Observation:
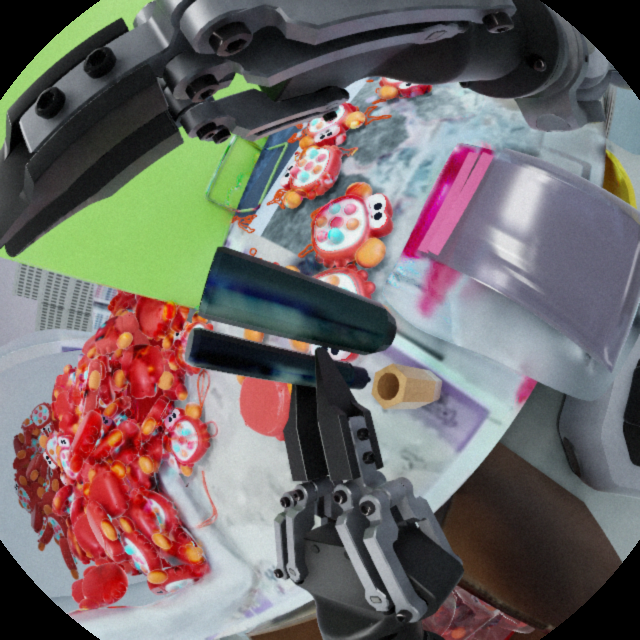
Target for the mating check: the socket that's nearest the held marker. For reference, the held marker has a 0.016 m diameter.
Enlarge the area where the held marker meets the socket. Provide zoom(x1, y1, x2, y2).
zoom(250, 290, 430, 470)
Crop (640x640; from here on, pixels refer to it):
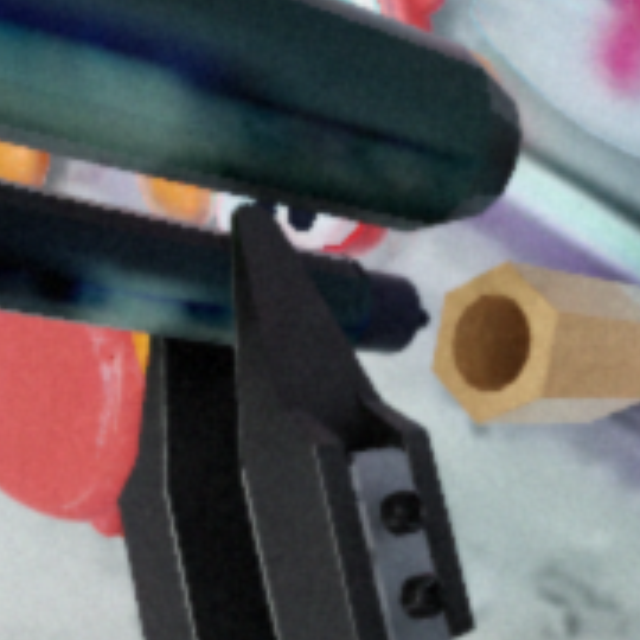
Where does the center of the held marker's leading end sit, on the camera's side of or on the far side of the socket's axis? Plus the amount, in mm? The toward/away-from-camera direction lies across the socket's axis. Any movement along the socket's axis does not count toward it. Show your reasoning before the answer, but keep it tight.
Leading end at (426, 319), socket at (490, 342)
Gap along the axis ≈ 23.9 mm
Pushed straight in, it lands at (512, 329)
Its miss has a component of 19.9 px towards the camera
Scale that way ≈ 4.29 px/mm
Offset = 19.9 / 4.29 = 4.6 mm
Final answer: 4.6 mm to the camera's side
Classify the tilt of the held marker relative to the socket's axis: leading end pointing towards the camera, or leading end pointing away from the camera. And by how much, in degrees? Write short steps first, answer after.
If it were straight, the held marker would be seen about 42° from end-on
It's seen about 41° from end-on
Its back end leans 42 - 41 = 1° towards the camera, so its leading end points away from the camera
Final answer: 1 degree away
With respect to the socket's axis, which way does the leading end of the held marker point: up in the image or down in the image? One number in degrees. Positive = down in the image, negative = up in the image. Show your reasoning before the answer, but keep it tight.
Leading end at (426, 319)
50 mm back along its center line: (176, 278)
If it were straight, that would be at (171, 283)
The difference has a component of 5.0 px up in the image
At about 7.62 px/mm, that's 5.0 / 7.62 = 0.7 mm
Its back end leans asin(0.7 / 50) = 1° that way, so its leading end points down in the image
Final answer: 1
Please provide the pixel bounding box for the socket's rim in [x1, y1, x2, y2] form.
[452, 293, 530, 391]
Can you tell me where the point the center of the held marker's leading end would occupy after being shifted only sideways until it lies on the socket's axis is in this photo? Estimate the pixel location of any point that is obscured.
(403, 333)
